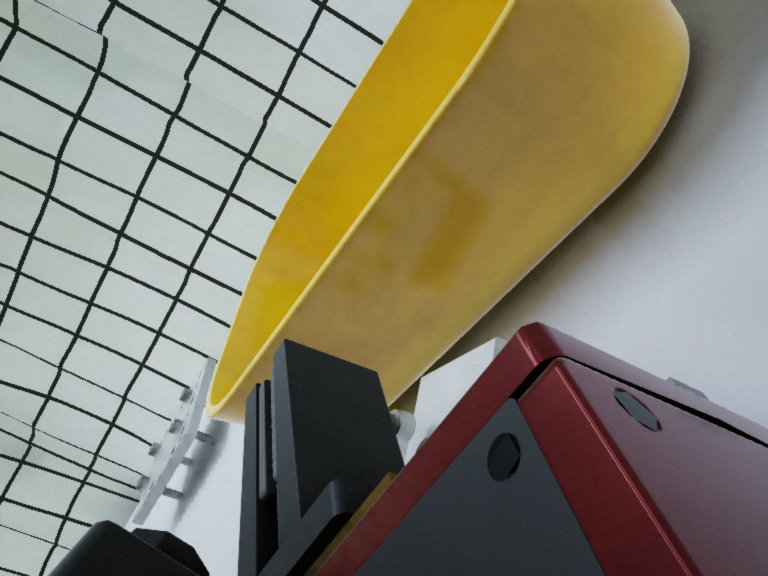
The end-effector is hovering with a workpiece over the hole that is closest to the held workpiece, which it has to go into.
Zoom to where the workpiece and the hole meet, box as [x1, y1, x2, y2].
[360, 380, 470, 490]
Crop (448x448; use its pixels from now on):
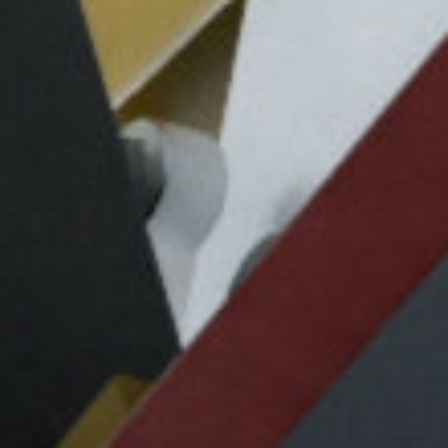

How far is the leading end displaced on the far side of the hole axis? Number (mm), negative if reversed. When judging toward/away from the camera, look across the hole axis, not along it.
1.9

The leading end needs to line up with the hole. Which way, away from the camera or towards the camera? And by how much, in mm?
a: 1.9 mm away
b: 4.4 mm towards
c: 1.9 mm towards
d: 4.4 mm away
c

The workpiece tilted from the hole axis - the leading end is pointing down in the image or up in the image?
up

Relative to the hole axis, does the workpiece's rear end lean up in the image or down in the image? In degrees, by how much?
down, 6°

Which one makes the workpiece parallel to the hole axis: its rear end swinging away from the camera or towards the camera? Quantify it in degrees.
away, 7°

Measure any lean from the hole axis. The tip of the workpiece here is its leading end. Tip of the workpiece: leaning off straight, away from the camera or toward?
Away

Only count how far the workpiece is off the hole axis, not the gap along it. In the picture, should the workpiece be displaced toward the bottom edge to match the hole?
Yes

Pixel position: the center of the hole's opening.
(260, 301)

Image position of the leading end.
(195, 195)

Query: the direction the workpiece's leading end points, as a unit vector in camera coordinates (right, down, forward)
[0.83, 0.35, 0.44]

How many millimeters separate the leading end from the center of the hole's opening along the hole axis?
6.7 mm

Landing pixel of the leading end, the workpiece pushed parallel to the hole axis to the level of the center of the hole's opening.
(274, 230)
